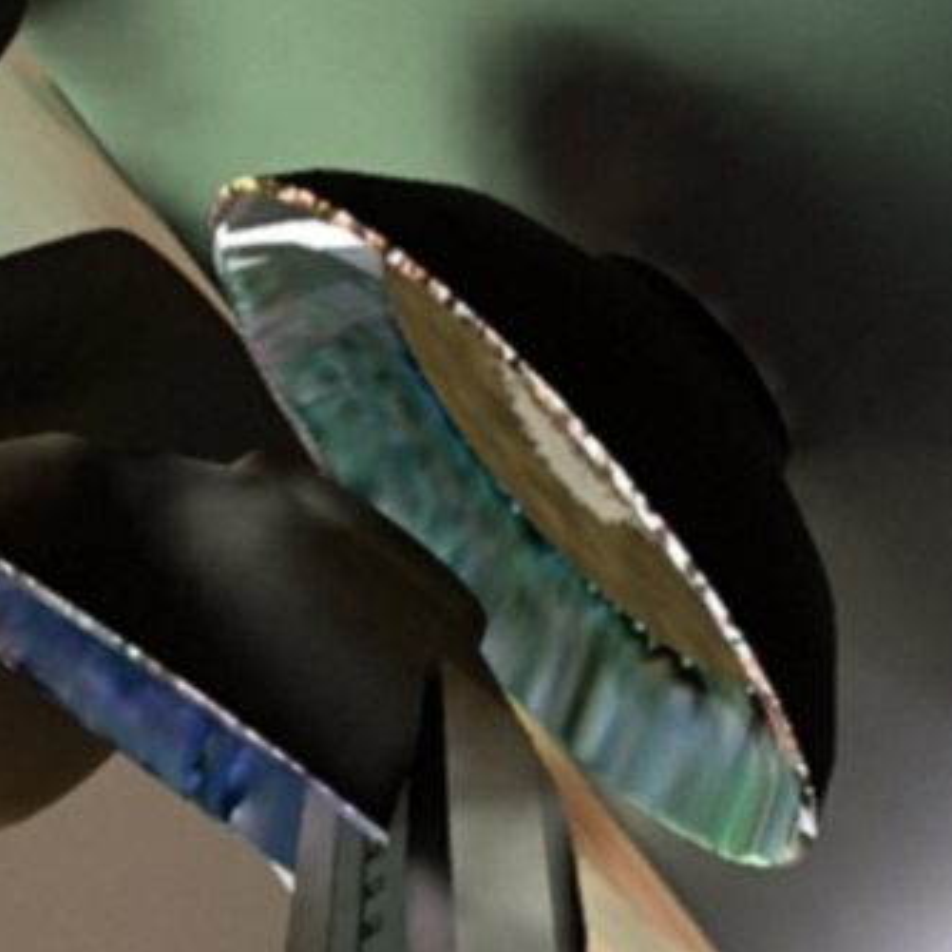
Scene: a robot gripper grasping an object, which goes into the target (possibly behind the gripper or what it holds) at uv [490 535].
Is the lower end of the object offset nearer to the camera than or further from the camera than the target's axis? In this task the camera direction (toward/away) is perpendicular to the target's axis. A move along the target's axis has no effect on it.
further
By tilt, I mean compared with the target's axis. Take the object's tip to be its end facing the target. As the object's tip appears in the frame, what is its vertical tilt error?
Tip tilted up
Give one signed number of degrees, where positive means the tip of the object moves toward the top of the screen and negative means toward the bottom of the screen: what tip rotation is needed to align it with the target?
-14
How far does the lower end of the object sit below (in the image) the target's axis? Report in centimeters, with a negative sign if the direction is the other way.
-0.7
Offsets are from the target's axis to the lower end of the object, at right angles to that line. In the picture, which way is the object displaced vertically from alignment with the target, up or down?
Up
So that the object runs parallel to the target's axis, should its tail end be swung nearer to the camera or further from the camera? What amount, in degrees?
0 deg
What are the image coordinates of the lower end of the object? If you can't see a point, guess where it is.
(366, 541)
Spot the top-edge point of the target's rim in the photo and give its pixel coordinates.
(224, 221)
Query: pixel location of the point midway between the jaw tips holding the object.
(422, 748)
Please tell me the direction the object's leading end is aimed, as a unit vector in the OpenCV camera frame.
[0.56, -0.77, 0.30]
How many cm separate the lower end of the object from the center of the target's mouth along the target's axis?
0.9 cm
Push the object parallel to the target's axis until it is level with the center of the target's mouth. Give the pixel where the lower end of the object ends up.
(434, 484)
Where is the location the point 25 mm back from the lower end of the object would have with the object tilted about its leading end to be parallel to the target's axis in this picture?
(169, 707)
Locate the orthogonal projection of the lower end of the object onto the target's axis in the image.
(422, 594)
